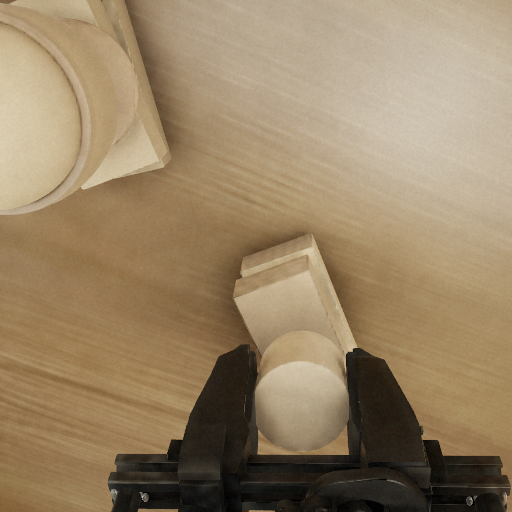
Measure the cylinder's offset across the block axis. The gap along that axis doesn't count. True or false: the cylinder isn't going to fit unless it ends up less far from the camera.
False
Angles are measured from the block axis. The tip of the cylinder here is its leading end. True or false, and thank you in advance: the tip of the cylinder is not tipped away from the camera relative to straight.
False
